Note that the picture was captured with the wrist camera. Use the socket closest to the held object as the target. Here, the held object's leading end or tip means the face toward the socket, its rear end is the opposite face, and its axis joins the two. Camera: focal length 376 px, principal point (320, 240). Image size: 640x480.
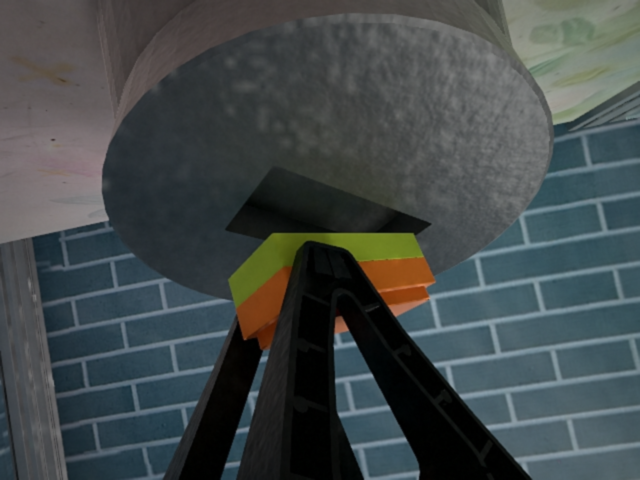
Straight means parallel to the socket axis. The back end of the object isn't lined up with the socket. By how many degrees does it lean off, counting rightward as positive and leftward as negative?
+11°
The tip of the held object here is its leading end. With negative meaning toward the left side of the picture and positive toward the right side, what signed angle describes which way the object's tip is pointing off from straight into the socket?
-11°
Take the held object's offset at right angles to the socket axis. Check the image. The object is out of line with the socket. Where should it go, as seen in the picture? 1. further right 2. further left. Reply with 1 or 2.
1
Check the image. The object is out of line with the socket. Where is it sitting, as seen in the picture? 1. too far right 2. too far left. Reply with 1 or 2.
2
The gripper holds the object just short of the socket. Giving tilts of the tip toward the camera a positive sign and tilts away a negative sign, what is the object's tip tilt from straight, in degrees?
+11°
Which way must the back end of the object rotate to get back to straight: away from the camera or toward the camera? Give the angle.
Toward the camera, 11°
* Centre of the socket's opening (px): (333, 226)
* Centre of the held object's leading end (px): (327, 254)
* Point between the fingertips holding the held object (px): (292, 273)
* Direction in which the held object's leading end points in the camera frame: [-0.32, -0.87, 0.36]
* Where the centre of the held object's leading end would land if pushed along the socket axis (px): (323, 228)
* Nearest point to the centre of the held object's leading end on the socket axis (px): (337, 253)
